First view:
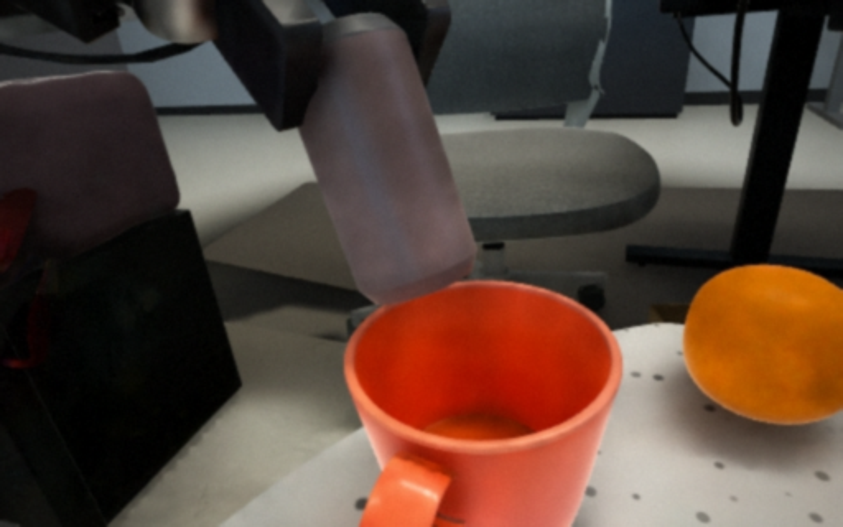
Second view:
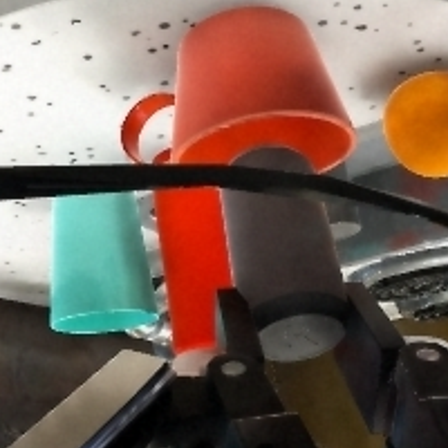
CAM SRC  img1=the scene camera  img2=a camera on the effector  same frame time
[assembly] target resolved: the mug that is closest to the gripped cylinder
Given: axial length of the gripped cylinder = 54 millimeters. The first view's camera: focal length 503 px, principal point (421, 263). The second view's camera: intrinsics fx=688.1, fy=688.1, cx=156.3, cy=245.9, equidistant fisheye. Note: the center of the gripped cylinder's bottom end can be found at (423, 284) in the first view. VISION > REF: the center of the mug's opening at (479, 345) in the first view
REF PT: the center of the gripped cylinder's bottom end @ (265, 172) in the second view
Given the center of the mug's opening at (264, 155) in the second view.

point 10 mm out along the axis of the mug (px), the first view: (477, 305)
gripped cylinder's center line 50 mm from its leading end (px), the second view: (295, 324)
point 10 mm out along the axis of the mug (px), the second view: (269, 185)
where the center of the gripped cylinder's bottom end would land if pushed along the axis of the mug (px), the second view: (259, 137)
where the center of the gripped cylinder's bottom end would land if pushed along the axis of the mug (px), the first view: (426, 327)
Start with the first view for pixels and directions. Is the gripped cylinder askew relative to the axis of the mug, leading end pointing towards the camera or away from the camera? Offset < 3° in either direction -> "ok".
towards
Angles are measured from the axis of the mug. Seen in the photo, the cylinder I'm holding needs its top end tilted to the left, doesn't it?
No
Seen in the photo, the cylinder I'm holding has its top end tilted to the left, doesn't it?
Yes
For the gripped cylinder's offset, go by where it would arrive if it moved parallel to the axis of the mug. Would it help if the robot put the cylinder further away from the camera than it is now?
No
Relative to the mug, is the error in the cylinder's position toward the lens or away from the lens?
Away from the lens
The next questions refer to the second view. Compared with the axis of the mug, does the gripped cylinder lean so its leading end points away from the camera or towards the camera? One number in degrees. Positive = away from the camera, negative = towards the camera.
21
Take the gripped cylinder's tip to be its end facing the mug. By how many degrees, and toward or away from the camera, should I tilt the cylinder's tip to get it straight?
21 degrees, toward the camera.
